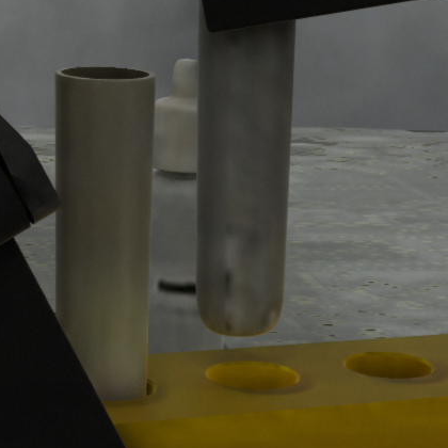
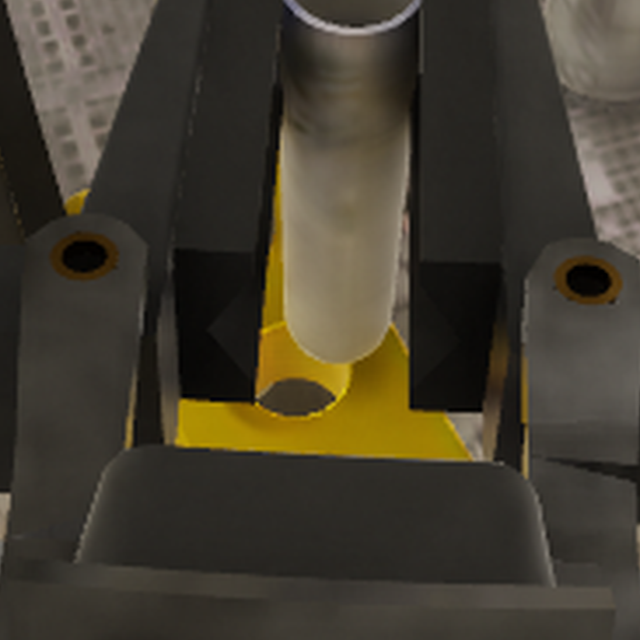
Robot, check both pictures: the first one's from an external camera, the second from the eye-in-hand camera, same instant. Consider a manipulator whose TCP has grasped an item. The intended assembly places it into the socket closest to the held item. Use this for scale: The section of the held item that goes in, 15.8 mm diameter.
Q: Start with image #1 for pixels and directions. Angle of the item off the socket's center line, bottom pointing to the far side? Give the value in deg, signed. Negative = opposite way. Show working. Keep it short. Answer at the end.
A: If it were straight, the item would be seen about 74° from end-on
It's seen about 75° from end-on
Its tail end leans 75 - 74 = 1° to the far side, so its bottom points to the near side
Answer: -1
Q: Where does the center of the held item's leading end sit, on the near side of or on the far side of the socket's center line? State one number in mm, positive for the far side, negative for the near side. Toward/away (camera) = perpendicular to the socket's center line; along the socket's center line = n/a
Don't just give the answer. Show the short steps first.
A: Image #1: bottom at x=239, y=330, socket at x=252, y=374
Image #2: bottom at x=337, y=331, socket at x=295, y=369
Let g be the gap along the axis, d the offset away from image #1's camera, and s the offset to the right in image #1
s ≈ -2.8 mm
In image #1 it looks 7.9 mm out along the axis: 0.96 g + 0.29 d = 7.9
In image #2 it looks 6.3 mm across the axis (right is positive): 1.0 d + 0.03 s = 6.3
Solving: g = 6.3 mm, d = 6.4 mm
Answer: 6.4
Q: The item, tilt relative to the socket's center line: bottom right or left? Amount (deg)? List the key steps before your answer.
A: Bottom at x=239, y=330
50 mm back along its center line: x=246, y=45
If it were straight, that would be at x=253, y=45
The difference has a component of 7.2 px left
At about 5.89 px/mm, that's 7.2 / 5.89 = 1.2 mm
Its tail end leans asin(1.2 / 50) = 1° that way, so its bottom points right
Answer: 1° right
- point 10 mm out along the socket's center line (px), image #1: x=255, y=320
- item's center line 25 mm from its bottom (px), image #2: x=341, y=236
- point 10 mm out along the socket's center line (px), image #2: x=294, y=336
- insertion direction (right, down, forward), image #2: [-0.07, 0.69, 0.72]
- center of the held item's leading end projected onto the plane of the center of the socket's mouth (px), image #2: x=336, y=352
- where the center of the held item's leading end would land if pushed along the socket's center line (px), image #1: x=237, y=363
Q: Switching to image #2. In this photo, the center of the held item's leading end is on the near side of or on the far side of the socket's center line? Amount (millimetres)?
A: 3.2 mm to the far side
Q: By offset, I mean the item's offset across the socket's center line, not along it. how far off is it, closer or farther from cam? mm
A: farther, 3.2 mm
